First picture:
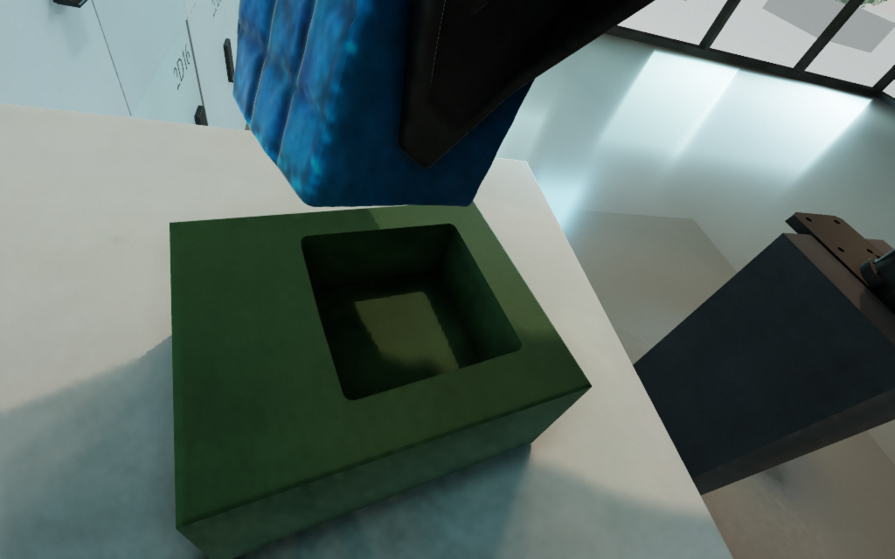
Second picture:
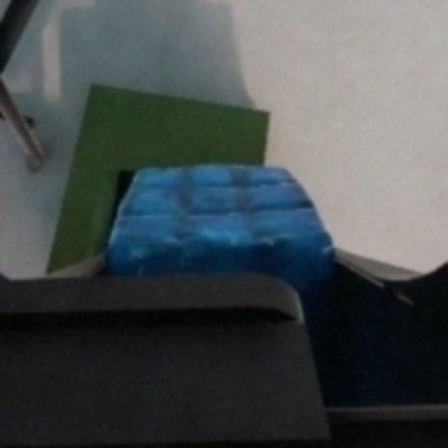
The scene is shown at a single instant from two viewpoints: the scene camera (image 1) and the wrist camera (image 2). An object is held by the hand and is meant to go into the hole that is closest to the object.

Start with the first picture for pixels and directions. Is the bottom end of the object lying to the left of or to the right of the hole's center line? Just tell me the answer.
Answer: Left
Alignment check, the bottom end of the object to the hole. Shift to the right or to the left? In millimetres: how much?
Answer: 25.6 mm right
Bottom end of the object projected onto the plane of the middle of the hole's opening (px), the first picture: (346, 240)
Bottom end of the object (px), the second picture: (214, 238)
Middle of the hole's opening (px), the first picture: (409, 293)
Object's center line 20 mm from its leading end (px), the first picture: (374, 92)
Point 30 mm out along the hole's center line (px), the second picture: (140, 261)
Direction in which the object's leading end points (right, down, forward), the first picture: [-0.40, 0.75, 0.52]
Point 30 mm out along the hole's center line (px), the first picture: (426, 231)
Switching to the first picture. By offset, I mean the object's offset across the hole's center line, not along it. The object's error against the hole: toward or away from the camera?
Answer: Away
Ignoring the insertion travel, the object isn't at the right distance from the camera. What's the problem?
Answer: It's too far from the camera.
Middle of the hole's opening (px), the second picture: (155, 245)
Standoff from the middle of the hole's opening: 37.2 mm
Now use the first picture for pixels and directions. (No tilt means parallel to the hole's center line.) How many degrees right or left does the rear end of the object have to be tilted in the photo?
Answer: 10.1° left.
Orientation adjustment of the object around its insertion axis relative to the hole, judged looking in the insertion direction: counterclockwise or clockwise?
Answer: clockwise
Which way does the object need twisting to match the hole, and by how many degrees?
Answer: Clockwise, 10.4°
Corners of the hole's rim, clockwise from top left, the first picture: (298, 236), (452, 221), (528, 352), (342, 403)
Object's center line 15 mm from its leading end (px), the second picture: (215, 259)
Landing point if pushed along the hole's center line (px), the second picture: (219, 223)
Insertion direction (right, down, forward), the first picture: [-0.24, 0.65, 0.72]
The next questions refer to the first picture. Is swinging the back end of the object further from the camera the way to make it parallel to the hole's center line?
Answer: No
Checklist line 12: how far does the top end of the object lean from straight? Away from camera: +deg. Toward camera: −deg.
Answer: 12.6°
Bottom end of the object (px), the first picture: (354, 155)
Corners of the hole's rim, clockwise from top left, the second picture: (104, 165), (233, 188), (213, 337), (73, 305)
